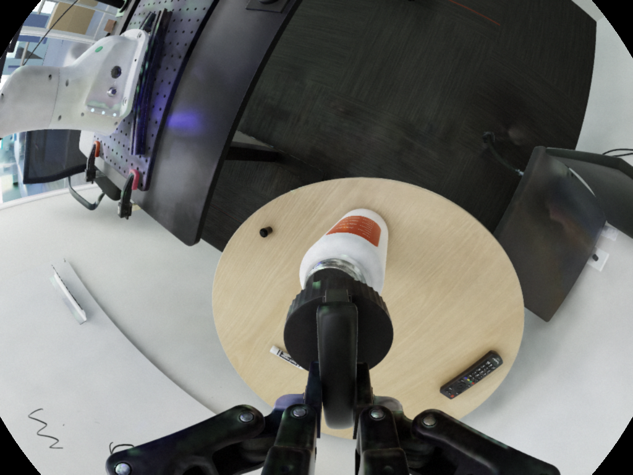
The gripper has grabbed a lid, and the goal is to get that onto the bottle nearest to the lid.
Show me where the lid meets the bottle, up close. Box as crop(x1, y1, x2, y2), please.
crop(220, 200, 460, 440)
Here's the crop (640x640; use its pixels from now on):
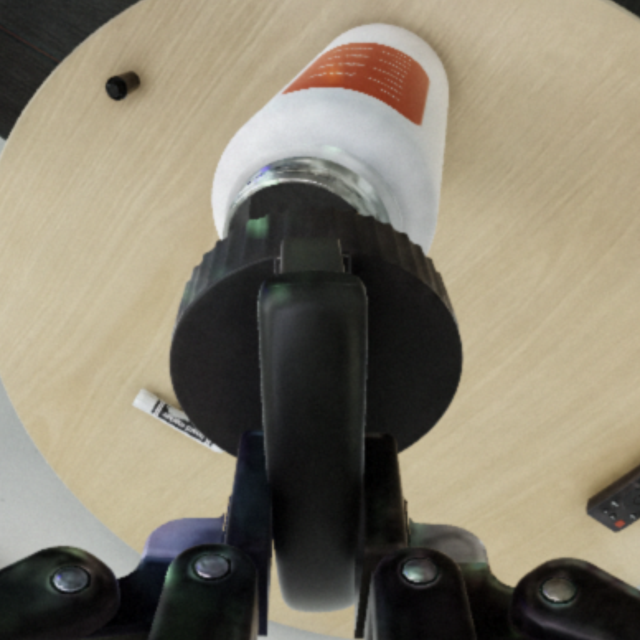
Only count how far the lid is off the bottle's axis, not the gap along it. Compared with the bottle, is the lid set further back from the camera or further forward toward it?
Further forward
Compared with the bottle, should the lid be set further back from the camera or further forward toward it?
Further back
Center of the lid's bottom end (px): [314, 326]
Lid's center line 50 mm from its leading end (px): [315, 469]
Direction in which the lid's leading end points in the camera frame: [0.07, -0.27, 0.96]
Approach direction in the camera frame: [0.29, -0.26, 0.92]
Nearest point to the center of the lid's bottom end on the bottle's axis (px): [245, 354]
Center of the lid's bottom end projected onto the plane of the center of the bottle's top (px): [354, 226]
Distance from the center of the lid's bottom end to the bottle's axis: 23 mm
